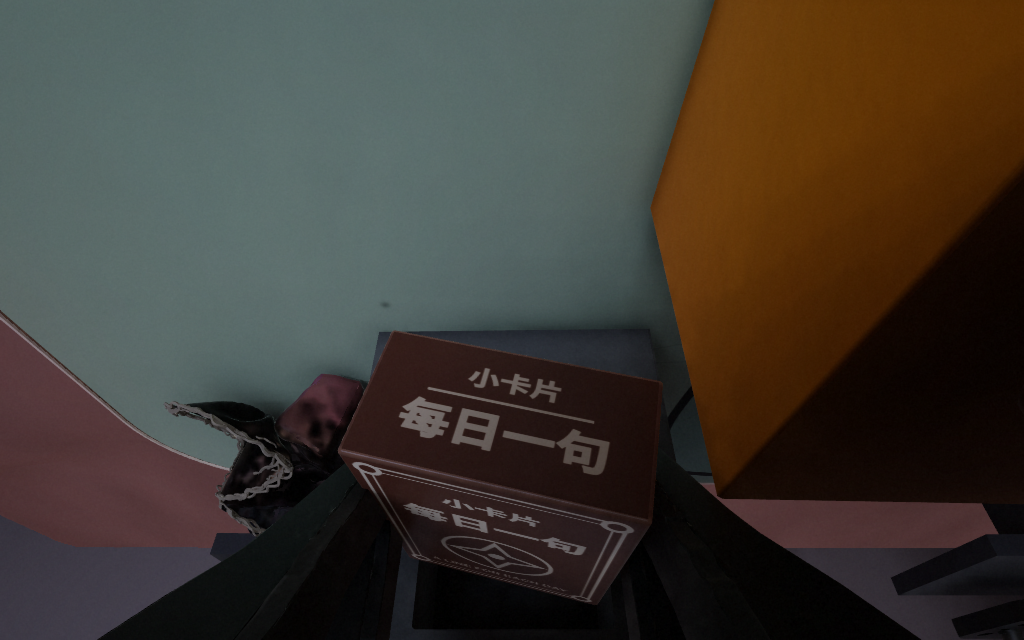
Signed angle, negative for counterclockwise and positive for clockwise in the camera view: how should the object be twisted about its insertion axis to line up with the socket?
-13°
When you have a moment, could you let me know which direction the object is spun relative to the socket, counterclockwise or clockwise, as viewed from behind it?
Clockwise
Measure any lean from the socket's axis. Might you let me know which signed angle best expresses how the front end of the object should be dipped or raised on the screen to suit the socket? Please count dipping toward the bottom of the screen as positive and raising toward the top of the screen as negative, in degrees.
+2°
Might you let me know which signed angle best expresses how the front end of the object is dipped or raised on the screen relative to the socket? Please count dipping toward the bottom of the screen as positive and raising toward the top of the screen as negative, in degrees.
-2°
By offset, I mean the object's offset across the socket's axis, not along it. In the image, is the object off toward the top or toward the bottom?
Top
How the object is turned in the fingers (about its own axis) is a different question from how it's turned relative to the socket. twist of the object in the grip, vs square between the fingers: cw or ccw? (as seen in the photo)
cw
